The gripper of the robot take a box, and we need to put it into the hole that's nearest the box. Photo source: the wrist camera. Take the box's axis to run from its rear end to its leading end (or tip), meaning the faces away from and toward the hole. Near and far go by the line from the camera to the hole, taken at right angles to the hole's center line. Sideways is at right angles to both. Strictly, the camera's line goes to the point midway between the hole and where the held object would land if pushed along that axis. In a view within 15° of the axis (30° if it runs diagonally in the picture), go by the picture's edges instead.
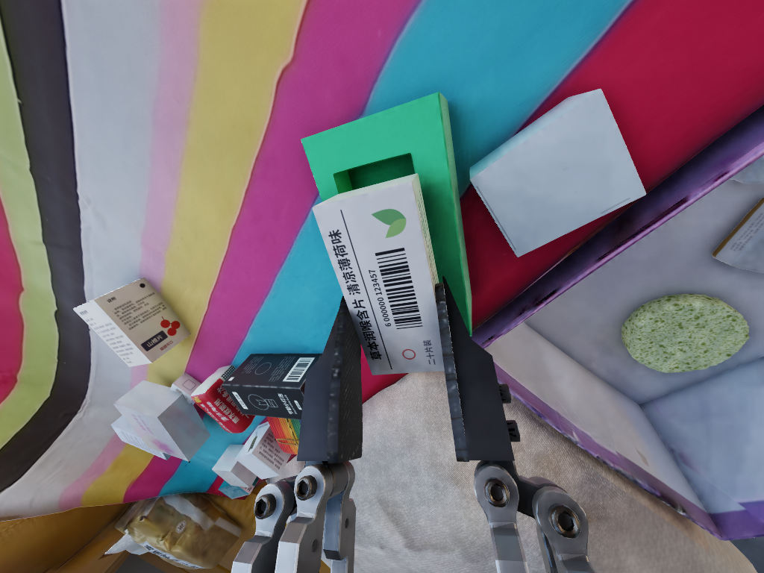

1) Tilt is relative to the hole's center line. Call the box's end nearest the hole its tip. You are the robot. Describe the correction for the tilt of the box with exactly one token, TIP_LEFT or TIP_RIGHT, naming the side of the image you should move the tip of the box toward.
TIP_RIGHT
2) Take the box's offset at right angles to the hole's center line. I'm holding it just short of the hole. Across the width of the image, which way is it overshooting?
To the right.
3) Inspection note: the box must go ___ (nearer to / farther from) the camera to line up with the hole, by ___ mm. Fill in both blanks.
Nearer to, 3.3 mm
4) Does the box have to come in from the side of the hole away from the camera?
Yes
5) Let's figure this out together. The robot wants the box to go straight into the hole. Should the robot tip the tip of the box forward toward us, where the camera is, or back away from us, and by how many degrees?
Forward toward us, 5 degrees.
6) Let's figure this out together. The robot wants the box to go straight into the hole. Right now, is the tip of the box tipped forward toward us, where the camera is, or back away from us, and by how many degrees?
Back away from us, 5 degrees.
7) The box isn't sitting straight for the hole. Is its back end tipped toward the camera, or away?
Toward
